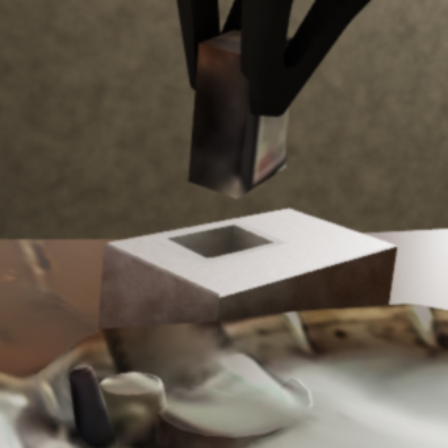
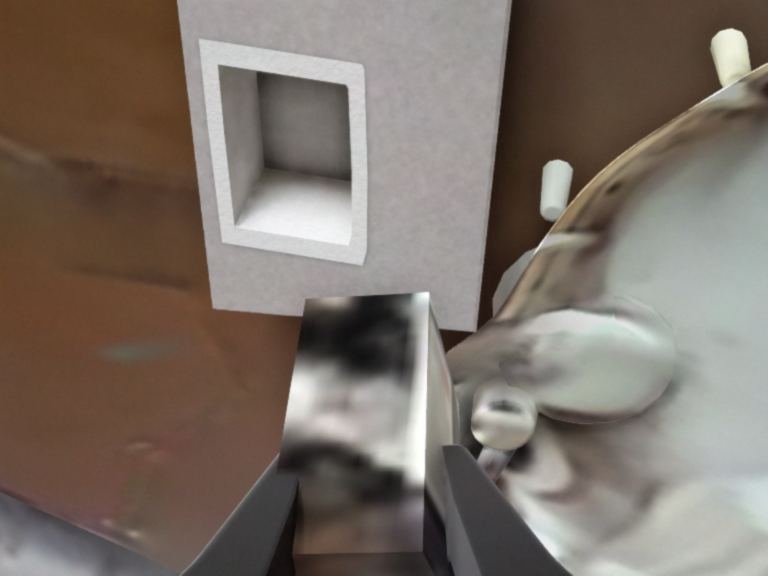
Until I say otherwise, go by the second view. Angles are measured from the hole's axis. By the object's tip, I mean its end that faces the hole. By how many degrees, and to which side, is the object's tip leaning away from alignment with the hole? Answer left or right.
7.0 degrees, left

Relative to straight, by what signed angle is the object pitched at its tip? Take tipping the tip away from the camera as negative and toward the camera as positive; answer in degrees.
+9.5°

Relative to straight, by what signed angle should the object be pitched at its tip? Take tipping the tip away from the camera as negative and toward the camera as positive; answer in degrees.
-9.5°

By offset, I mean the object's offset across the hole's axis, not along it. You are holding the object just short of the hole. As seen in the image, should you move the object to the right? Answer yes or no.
No

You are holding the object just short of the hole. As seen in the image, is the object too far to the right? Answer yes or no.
Yes

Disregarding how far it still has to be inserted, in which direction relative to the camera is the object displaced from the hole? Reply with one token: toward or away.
away

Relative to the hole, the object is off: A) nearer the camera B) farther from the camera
B
